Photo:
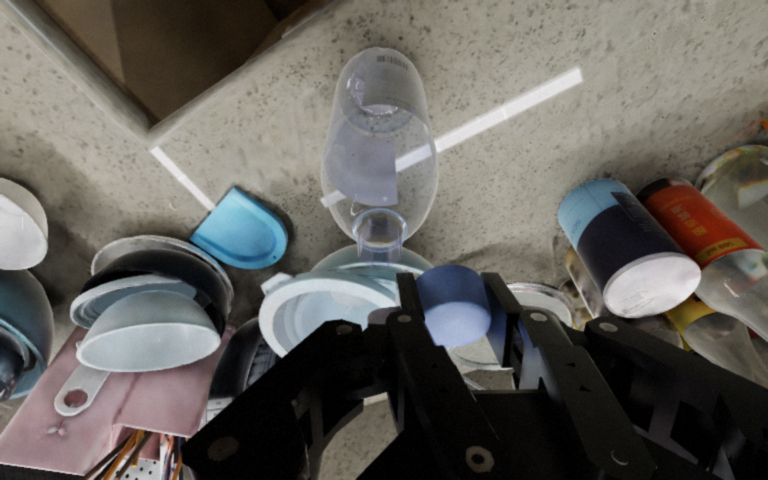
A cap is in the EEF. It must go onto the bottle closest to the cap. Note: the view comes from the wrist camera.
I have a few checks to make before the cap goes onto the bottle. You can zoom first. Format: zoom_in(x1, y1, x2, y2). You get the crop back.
zoom_in(300, 120, 570, 390)
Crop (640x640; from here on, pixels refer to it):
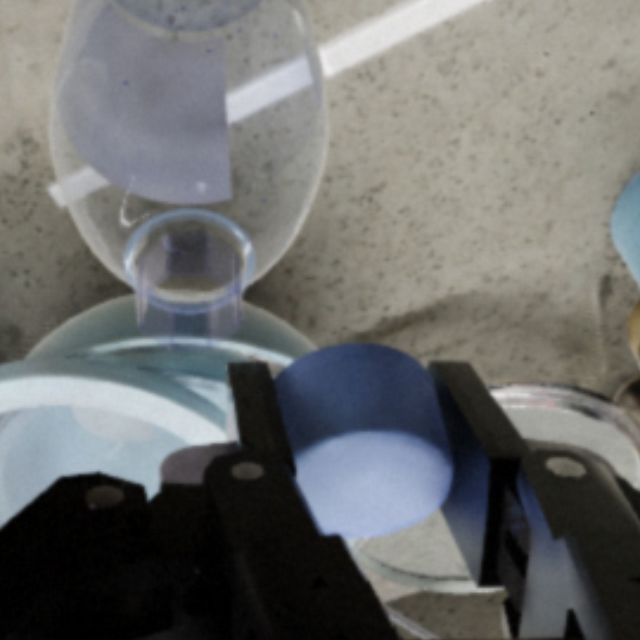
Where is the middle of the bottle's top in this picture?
(189, 312)
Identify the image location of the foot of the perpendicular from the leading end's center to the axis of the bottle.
(190, 458)
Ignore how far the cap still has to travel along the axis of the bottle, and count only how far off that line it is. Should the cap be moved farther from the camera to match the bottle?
Yes
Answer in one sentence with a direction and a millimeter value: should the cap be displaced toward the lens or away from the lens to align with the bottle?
It should be displaced 11.6 mm away from the lens.
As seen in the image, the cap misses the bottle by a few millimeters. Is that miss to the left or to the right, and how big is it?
To the right, 29.4 mm
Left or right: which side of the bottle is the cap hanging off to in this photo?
right
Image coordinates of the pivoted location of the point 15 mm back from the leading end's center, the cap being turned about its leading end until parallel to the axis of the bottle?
(360, 469)
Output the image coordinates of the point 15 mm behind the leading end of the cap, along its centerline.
(361, 471)
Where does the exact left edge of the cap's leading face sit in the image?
(263, 409)
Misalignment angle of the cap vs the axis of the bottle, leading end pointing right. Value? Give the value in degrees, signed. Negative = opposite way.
0
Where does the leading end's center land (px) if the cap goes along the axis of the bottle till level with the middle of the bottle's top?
(323, 259)
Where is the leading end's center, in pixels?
(348, 403)
